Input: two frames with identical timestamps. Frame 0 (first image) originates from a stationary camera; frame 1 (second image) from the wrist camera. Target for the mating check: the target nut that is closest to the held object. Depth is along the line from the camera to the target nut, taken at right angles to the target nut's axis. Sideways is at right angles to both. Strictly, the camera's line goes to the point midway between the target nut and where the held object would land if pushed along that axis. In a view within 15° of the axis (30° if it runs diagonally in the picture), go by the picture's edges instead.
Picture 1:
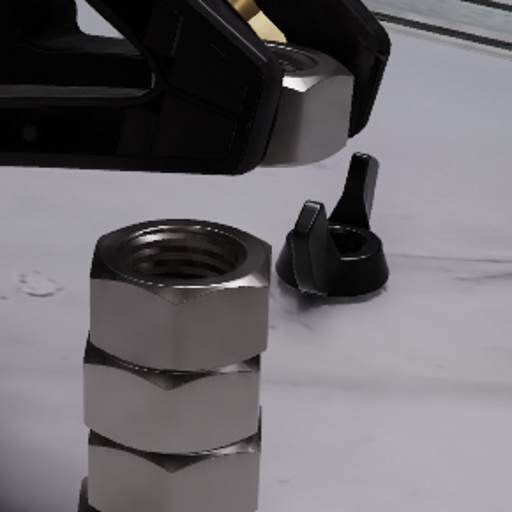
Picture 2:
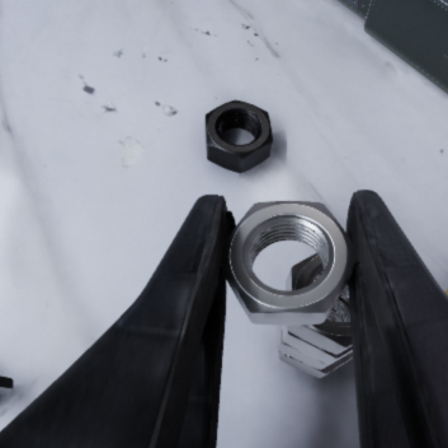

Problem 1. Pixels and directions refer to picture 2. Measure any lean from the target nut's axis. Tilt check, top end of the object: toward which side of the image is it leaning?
Left

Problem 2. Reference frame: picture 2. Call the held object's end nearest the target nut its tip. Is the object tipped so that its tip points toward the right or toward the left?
Its tip points toward the right.

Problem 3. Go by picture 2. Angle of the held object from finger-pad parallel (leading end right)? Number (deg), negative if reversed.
-1

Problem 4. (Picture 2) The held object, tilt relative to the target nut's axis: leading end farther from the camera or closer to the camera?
farther
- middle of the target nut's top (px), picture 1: [184, 250]
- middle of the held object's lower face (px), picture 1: [247, 144]
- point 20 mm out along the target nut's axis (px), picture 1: [189, 106]
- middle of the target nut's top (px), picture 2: [343, 290]
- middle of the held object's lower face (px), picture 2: [287, 273]
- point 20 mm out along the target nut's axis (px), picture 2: [365, 259]
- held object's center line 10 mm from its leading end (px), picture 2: [288, 257]
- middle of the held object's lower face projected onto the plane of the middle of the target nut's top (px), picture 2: [281, 288]
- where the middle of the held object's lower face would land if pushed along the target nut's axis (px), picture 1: [243, 219]

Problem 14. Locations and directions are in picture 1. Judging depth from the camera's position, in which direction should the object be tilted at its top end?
Toward the camera's position

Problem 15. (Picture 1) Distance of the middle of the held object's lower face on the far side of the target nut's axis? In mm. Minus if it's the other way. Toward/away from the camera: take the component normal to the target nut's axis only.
12

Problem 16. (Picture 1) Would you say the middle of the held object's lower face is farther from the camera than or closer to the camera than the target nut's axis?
farther
